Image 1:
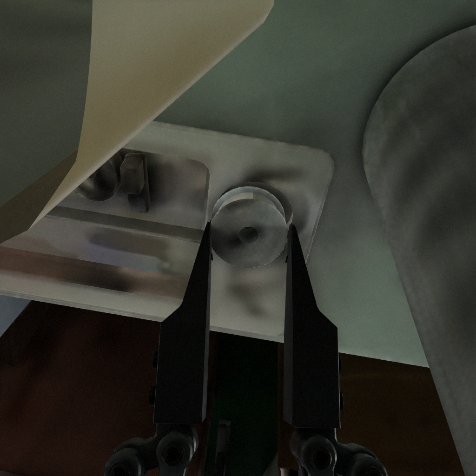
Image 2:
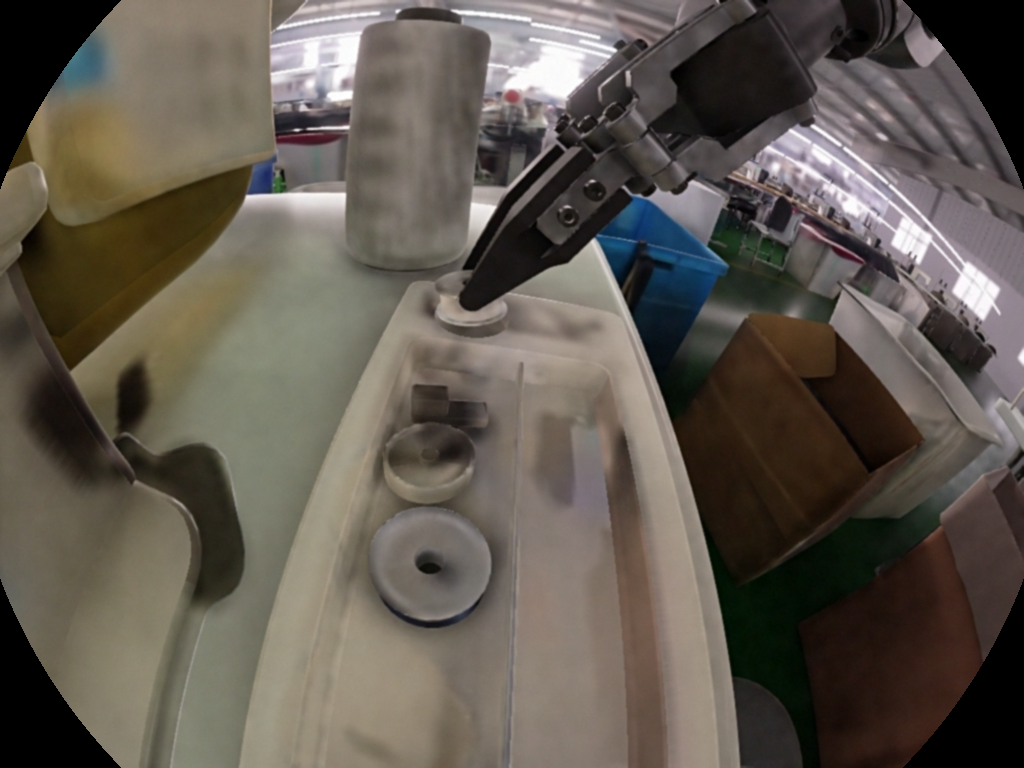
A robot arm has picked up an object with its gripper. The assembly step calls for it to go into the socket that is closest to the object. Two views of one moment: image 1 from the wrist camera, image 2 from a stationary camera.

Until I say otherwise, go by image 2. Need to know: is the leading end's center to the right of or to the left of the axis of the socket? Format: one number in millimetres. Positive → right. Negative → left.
0
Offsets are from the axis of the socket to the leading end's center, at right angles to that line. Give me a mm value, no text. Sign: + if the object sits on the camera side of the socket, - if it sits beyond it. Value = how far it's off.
2
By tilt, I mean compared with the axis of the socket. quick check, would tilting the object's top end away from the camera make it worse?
yes
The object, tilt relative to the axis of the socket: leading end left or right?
right
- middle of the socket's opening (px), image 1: (253,215)
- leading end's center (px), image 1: (248,220)
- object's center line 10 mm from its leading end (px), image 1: (248,234)
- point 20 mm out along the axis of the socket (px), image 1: (248,251)
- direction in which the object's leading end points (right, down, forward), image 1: [0.01, -0.50, 0.86]
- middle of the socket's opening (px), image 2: (471,316)
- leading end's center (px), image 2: (471,309)
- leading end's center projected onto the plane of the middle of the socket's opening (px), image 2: (470,318)
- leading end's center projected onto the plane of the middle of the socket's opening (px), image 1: (248,214)
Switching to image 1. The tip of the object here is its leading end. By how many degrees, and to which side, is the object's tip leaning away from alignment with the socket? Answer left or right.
5 degrees, left
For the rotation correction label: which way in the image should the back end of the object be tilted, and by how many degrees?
Left, 5°
